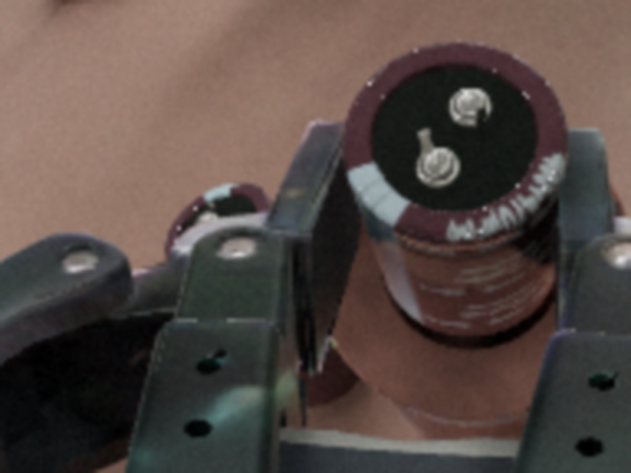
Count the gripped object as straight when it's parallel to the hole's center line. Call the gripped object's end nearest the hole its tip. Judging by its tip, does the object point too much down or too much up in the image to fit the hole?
down

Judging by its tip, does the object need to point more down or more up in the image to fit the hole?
up

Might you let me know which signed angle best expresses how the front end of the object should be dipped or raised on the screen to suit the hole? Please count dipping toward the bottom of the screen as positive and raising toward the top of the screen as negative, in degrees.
-9°
